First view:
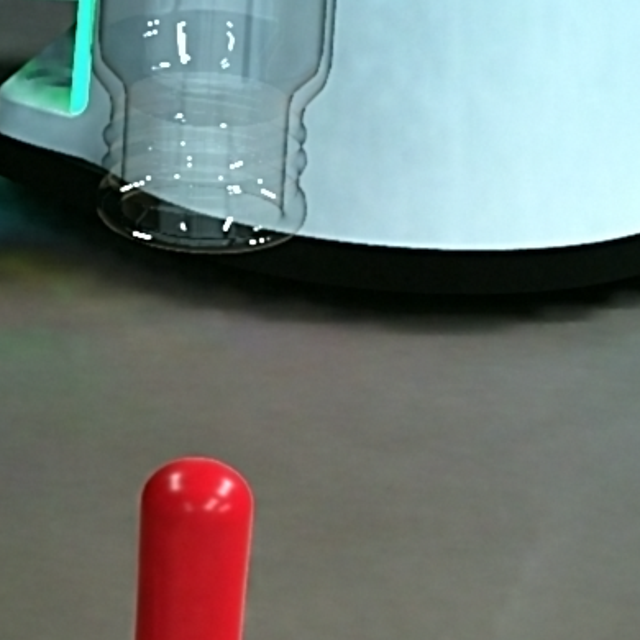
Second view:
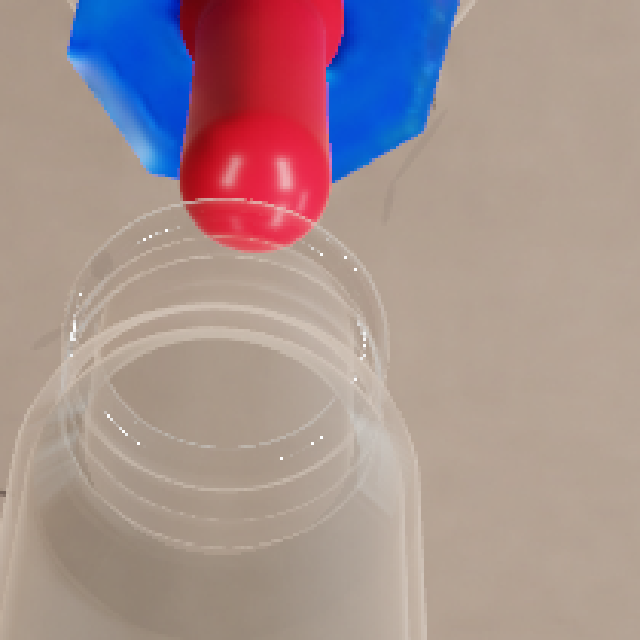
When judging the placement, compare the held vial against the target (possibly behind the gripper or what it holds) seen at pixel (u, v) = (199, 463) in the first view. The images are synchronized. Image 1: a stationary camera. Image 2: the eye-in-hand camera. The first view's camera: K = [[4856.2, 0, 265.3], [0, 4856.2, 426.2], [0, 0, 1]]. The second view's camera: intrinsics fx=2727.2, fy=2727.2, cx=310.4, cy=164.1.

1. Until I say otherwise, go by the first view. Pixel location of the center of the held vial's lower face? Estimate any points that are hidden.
[200, 218]
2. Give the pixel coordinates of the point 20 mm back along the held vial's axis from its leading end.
[210, 47]
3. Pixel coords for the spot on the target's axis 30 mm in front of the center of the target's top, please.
[216, 208]
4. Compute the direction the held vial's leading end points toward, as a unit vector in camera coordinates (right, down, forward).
[-0.06, 0.92, 0.39]
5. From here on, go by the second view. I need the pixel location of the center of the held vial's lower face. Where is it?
[225, 335]
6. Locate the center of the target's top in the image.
[253, 205]
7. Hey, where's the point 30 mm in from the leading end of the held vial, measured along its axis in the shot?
[208, 588]
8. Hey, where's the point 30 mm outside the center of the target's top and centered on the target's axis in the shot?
[246, 385]
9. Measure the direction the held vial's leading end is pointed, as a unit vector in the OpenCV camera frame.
[0.01, -0.47, 0.88]
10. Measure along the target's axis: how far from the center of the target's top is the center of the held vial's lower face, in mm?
28 mm
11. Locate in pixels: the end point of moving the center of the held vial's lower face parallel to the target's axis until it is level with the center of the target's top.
[235, 171]
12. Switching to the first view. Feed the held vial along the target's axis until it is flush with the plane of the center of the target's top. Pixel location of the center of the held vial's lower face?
[185, 453]
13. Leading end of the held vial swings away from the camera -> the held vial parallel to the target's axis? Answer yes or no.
no
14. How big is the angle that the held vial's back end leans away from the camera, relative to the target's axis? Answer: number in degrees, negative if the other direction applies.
-3.4
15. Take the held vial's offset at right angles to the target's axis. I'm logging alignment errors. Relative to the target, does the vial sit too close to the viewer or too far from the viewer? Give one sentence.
It sits too far from the viewer.
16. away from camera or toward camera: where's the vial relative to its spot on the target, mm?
away from camera, 3 mm
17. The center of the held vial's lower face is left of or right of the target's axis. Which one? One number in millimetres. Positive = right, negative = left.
-2
